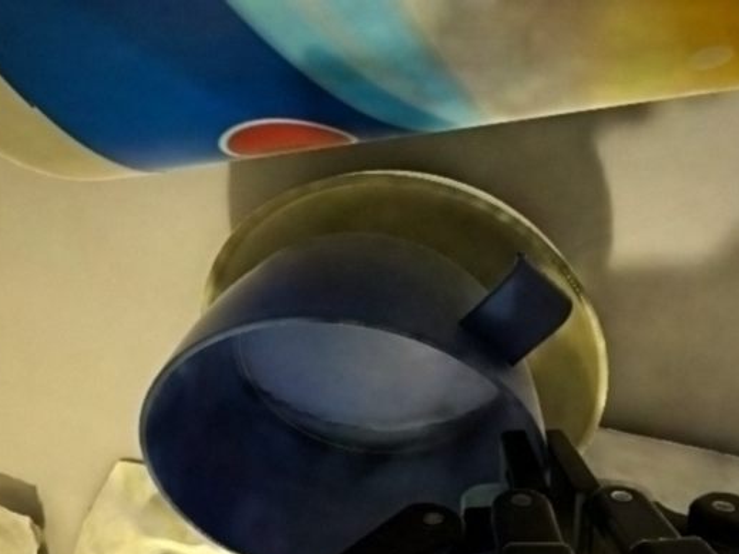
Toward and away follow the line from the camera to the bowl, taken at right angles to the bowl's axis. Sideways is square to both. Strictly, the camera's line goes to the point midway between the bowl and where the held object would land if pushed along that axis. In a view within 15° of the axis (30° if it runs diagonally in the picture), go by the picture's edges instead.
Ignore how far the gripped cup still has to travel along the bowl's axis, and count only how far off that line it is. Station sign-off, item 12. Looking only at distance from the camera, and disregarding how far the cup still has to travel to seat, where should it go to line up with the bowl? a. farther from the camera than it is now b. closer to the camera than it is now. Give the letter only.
a

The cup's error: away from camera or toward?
Toward the camera.

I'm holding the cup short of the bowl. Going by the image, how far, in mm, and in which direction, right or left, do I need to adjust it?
10.5 mm, right

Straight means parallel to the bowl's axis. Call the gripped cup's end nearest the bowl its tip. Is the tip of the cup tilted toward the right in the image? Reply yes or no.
no

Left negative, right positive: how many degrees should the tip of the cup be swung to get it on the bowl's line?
8°

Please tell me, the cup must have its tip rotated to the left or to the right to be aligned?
To the right.
